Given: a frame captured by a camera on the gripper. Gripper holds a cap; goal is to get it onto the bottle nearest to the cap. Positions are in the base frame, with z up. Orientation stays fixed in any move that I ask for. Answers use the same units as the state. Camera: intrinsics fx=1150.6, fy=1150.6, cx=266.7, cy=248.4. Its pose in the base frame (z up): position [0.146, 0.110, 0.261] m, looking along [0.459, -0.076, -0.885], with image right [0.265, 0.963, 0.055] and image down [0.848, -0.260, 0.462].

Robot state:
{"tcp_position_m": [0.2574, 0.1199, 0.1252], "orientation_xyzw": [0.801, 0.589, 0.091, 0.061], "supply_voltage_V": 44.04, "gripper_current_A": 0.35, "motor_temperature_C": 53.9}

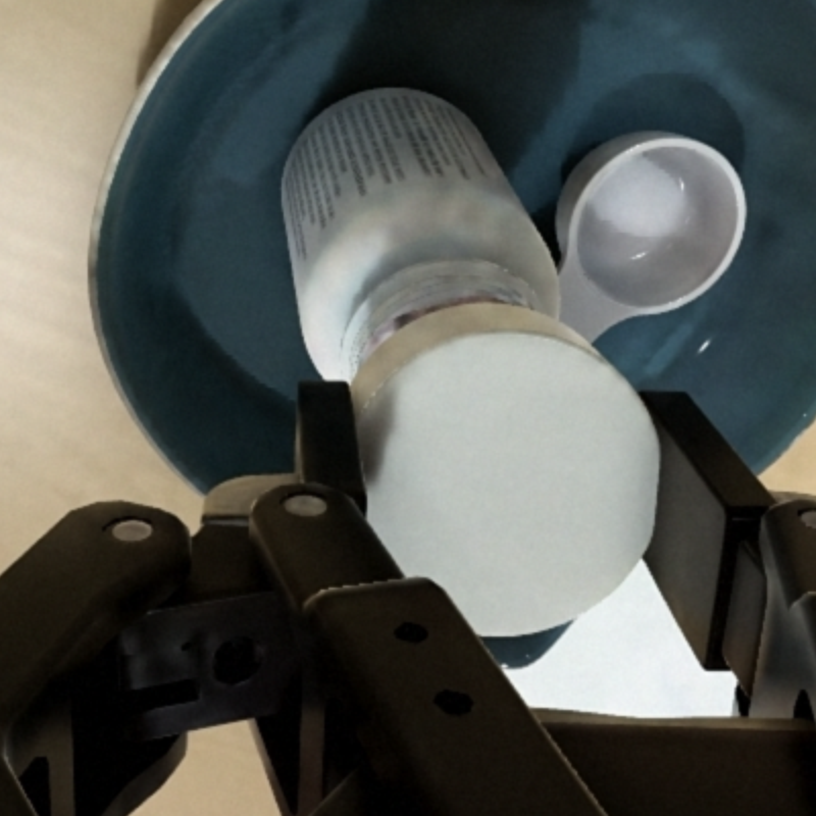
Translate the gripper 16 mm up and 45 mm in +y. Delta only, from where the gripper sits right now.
[0.0000, 0.0450, 0.0160]

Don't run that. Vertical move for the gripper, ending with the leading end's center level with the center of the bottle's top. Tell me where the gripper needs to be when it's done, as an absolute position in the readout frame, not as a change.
[0.2574, 0.1199, 0.0972]
